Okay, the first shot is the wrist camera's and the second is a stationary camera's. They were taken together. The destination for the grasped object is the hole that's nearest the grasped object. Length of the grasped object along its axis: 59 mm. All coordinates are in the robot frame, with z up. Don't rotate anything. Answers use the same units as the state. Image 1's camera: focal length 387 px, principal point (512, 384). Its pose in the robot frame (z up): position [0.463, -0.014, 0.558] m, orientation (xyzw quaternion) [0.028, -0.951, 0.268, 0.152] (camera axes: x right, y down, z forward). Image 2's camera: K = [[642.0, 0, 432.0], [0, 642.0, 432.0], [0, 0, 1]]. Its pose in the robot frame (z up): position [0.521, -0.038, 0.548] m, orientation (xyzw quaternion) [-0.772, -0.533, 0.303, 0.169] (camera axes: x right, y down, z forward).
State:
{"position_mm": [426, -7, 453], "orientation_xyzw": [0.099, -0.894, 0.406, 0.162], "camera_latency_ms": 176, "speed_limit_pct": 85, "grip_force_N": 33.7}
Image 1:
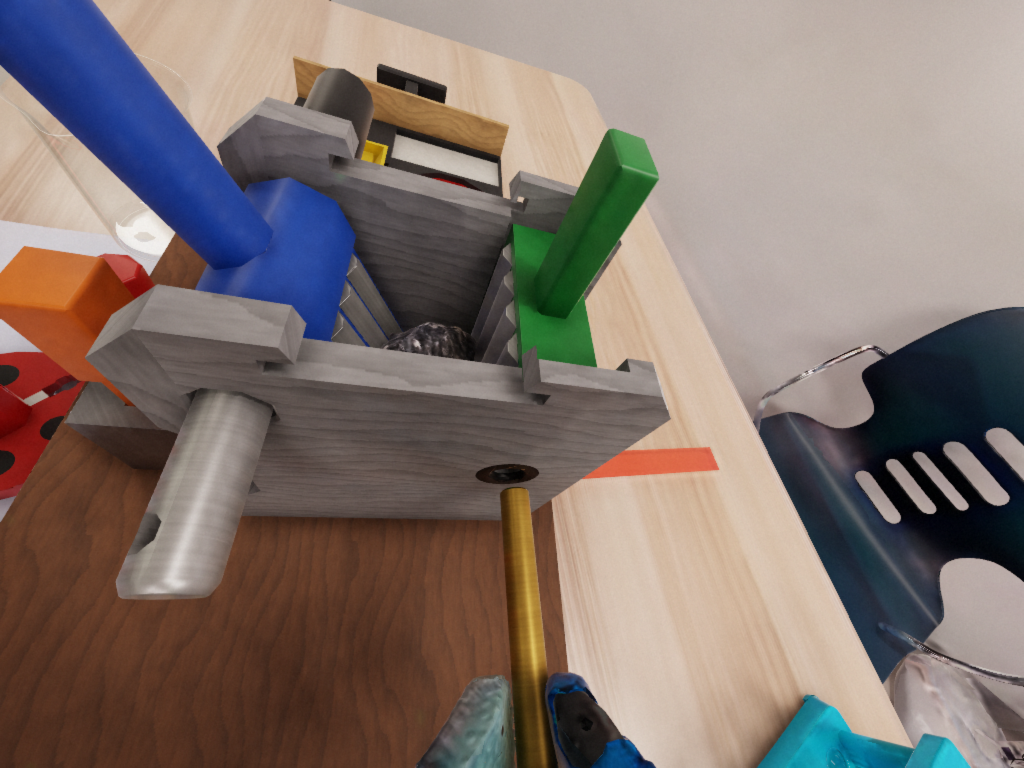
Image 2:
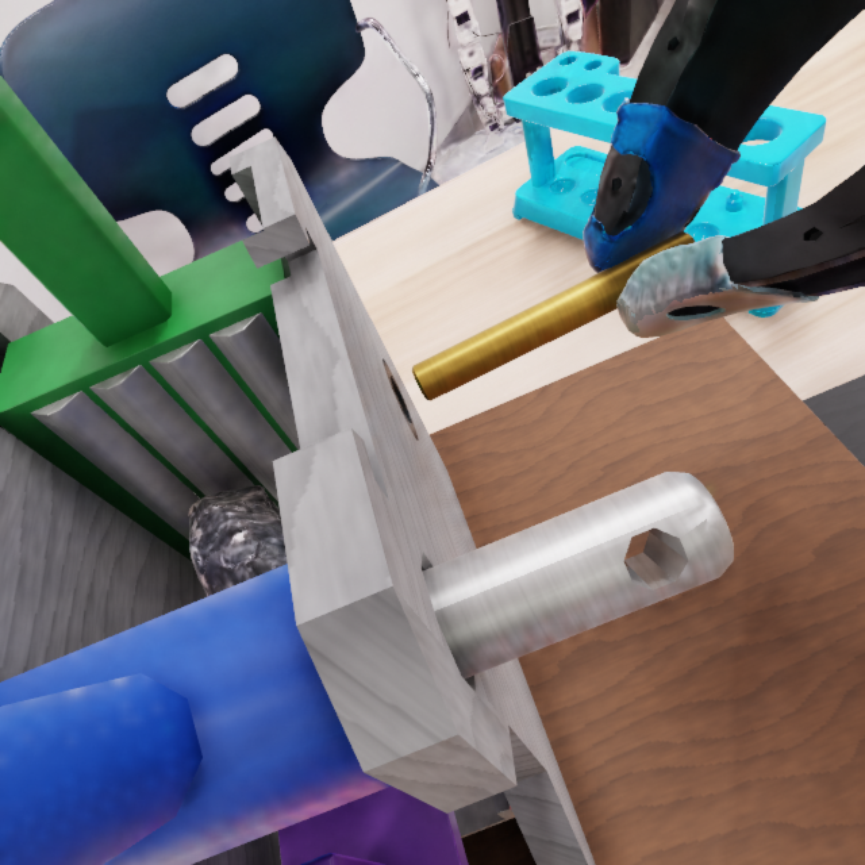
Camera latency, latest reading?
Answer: 176 ms

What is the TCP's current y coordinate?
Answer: -7
